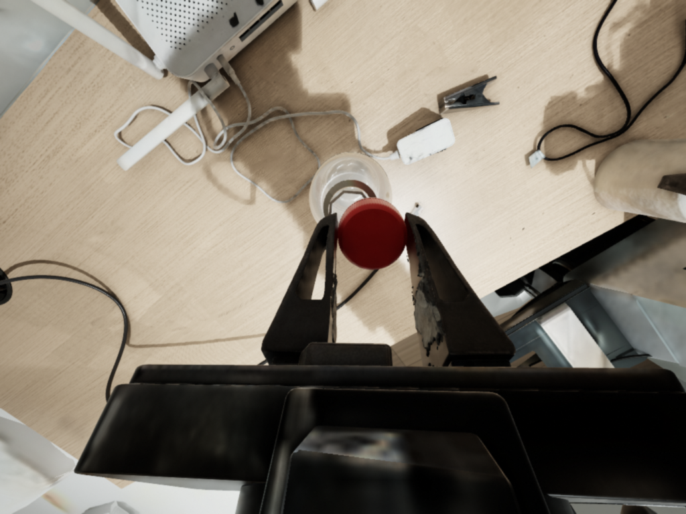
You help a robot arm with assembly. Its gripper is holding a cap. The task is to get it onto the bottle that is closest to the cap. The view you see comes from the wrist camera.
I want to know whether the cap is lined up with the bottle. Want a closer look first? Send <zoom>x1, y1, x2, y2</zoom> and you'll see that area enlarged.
<zoom>300, 150, 430, 280</zoom>
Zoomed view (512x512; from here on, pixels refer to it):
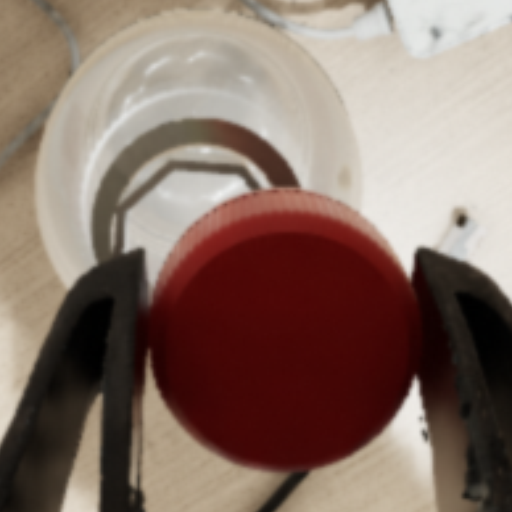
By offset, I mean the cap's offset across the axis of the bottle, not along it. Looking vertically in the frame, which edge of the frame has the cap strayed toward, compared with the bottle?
The bottom edge
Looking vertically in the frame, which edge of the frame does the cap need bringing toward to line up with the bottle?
The top edge
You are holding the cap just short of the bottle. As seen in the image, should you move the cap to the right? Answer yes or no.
No
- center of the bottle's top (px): [199, 250]
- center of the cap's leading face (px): [278, 314]
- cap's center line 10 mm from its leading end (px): [282, 336]
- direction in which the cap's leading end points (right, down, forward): [0.05, -0.35, 0.94]
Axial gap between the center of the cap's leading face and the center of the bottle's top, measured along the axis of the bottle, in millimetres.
Can't tell exactly from nearly end-on: roughly 15 to 31 mm. A side view would settle it.
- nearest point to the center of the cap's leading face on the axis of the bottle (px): [200, 279]
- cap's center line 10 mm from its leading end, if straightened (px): [285, 335]
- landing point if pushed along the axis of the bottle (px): [268, 281]
